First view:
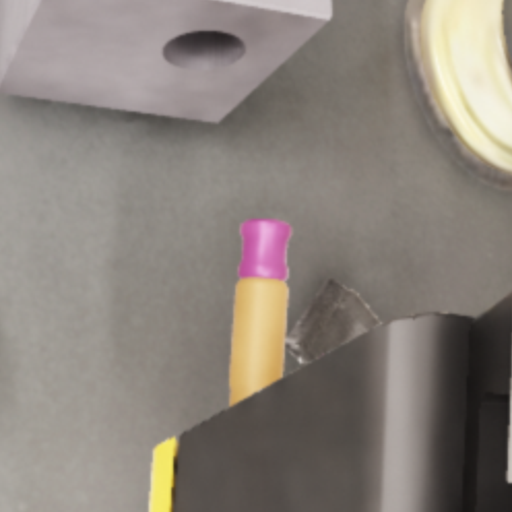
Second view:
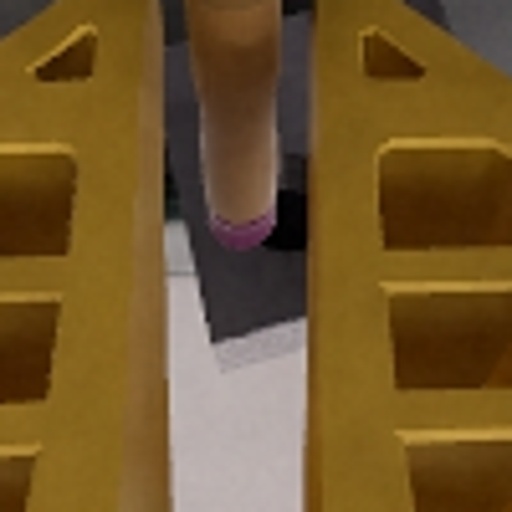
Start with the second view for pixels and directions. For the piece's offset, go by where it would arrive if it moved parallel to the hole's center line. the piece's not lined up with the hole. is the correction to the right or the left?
to the right
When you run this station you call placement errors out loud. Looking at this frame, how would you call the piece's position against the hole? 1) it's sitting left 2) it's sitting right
1
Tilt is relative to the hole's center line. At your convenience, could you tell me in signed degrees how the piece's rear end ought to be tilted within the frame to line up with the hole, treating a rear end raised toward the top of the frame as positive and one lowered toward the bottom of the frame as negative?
-9°
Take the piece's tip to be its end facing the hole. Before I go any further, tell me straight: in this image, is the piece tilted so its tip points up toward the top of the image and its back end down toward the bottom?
No
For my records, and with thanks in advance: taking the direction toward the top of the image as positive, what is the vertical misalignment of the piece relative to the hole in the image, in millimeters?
-7.3 mm
